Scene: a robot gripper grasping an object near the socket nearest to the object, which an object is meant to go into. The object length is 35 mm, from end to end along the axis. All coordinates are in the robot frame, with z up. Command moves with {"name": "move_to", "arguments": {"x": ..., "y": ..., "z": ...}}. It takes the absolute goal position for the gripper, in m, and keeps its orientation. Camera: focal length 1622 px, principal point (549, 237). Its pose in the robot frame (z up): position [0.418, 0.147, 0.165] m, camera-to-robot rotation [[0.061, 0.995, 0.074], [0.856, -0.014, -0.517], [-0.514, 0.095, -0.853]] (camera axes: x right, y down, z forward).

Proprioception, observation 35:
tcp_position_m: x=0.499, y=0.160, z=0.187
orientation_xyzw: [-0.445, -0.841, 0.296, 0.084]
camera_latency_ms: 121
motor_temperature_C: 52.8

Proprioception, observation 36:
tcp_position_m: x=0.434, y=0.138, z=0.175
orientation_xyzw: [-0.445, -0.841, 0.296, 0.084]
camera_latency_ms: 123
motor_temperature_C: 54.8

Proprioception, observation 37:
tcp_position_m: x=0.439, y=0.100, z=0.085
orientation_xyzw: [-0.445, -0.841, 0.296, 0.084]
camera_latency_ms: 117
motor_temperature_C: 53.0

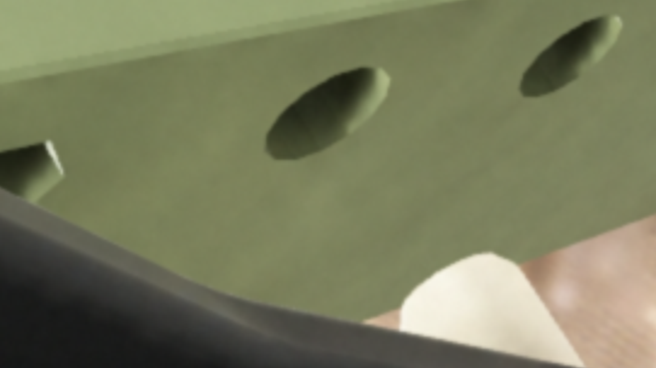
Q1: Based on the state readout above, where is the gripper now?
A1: x=0.439, y=0.100, z=0.085
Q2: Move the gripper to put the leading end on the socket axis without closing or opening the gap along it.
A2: {"name": "move_to", "arguments": {"x": 0.440, "y": 0.099, "z": 0.084}}
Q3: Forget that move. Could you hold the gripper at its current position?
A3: {"name": "move_to", "arguments": {"x": 0.439, "y": 0.100, "z": 0.085}}
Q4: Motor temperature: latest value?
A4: 53.0 C
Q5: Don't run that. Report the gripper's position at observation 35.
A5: x=0.499, y=0.160, z=0.187
